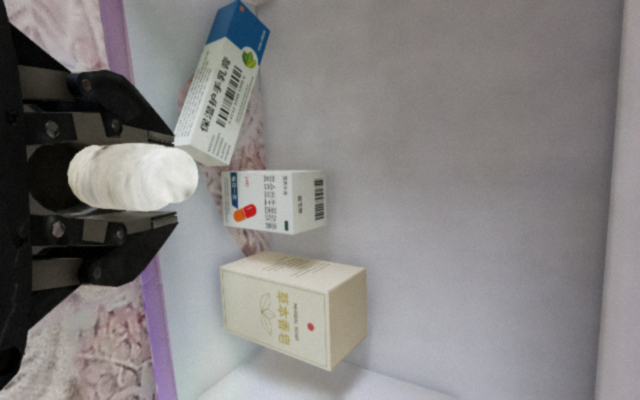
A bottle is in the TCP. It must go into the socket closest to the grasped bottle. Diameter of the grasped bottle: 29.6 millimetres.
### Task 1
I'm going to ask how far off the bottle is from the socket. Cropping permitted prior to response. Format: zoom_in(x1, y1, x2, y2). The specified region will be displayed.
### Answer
zoom_in(0, 0, 270, 270)
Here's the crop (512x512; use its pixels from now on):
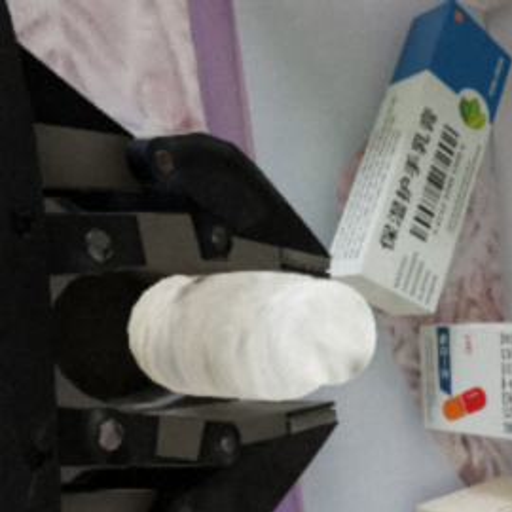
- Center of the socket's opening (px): (141, 335)
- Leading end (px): (190, 334)
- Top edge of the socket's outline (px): (139, 260)
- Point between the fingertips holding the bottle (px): (274, 341)
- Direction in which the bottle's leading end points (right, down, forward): [-0.87, -0.03, 0.50]
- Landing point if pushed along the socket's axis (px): (185, 334)
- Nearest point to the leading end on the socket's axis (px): (146, 335)
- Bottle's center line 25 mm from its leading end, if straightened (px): (234, 335)

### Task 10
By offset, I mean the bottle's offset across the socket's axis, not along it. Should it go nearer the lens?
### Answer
Yes

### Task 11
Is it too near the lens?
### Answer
No

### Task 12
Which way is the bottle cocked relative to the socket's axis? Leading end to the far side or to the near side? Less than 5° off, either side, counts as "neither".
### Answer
Near side

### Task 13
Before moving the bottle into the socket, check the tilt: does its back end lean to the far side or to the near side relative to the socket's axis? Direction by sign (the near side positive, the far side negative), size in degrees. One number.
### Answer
-8

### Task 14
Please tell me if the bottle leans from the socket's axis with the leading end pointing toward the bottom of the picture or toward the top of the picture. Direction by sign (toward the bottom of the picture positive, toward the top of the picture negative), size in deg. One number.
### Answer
+1

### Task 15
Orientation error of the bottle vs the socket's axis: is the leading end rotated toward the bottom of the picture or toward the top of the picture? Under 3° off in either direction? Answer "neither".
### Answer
neither
